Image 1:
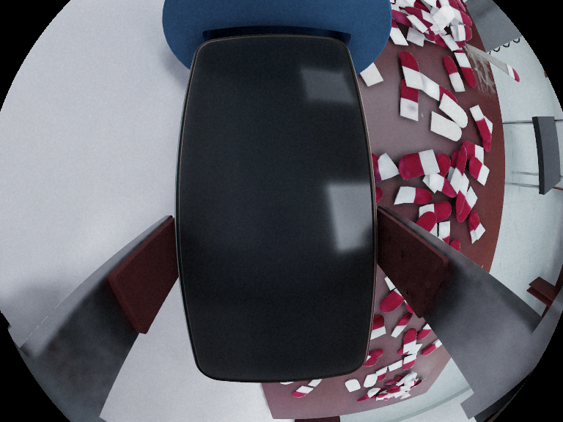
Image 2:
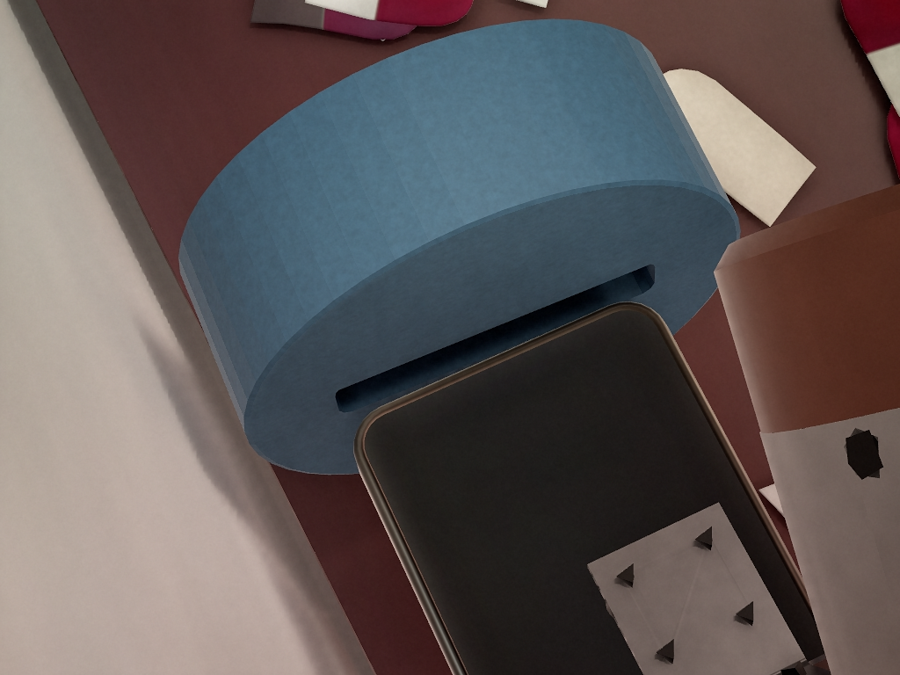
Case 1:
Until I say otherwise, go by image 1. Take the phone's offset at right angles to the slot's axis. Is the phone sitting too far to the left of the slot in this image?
Yes
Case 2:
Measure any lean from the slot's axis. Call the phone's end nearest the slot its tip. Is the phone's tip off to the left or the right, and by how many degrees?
The left, 1.7°
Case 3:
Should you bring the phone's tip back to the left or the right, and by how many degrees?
The right, 1.7°
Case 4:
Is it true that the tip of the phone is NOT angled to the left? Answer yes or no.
no
